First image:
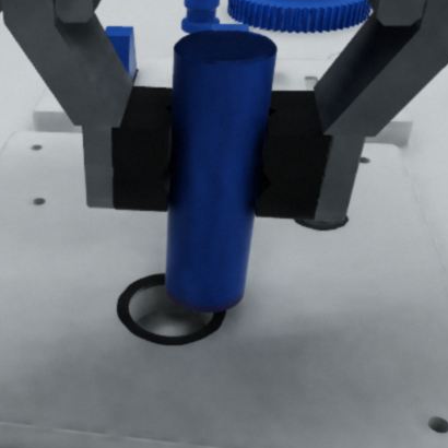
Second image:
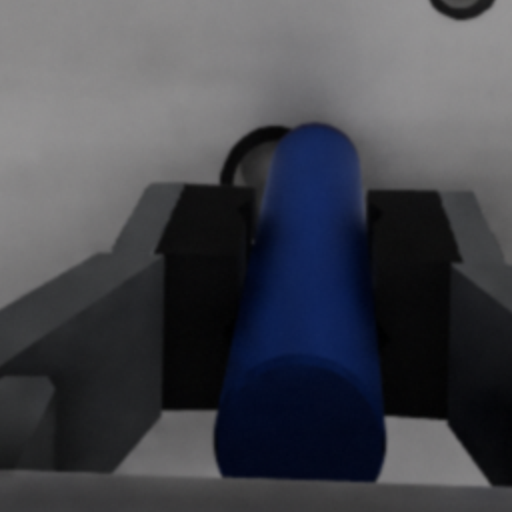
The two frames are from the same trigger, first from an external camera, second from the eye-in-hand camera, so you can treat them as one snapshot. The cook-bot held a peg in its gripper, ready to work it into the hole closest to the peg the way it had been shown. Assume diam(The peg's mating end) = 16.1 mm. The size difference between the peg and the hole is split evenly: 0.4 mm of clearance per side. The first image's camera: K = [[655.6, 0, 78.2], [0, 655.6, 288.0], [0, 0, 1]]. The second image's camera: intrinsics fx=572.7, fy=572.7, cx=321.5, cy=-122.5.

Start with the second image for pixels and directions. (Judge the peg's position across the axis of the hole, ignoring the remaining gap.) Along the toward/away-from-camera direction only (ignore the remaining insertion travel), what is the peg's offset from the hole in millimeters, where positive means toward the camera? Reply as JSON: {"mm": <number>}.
{"mm": 5.3}

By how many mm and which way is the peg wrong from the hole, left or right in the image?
5.9 mm right

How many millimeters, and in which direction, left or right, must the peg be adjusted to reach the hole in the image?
5.9 mm, left
